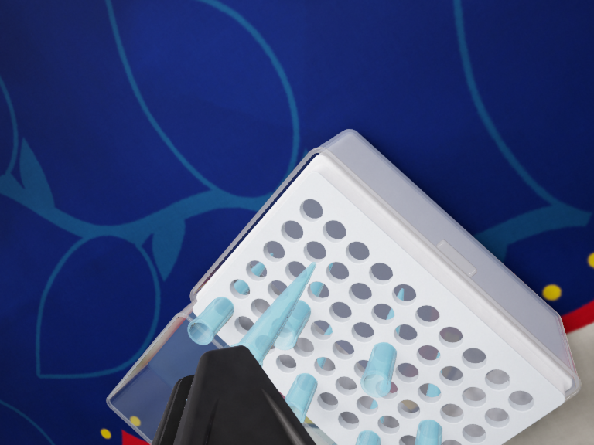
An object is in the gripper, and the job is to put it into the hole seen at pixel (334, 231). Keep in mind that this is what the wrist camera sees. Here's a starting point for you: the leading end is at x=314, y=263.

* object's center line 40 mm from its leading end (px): x=265, y=331
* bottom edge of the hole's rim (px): x=334, y=243
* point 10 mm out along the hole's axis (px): x=326, y=242
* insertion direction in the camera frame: [0.30, -0.32, 0.90]
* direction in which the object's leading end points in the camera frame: [0.33, -0.36, 0.88]
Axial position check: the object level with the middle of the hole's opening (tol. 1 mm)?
no
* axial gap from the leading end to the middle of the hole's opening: 19 mm
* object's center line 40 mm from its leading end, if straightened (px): x=269, y=325
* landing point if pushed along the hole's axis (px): x=329, y=242
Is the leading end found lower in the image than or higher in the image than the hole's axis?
lower
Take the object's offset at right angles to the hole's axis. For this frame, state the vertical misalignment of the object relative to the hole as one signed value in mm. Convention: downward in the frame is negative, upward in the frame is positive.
-4 mm
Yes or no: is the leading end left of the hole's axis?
yes
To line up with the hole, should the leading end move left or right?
right
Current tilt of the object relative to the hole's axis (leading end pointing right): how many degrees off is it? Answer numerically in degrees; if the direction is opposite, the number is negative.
2
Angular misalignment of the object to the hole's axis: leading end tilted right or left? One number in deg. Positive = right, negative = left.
2
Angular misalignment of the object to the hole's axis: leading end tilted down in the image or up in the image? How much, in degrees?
up, 3°
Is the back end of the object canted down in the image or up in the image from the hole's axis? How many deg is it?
down, 3°
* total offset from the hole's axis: 4 mm
